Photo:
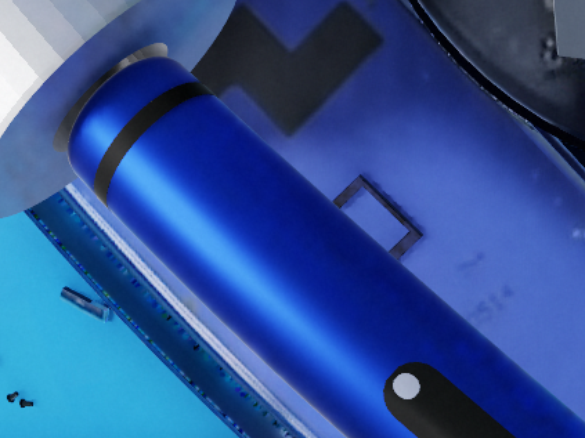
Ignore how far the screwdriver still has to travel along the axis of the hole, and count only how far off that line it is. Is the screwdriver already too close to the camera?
Yes
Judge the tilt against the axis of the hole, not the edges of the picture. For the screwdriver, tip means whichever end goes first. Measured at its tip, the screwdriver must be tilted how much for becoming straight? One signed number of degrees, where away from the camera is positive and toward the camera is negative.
-12°
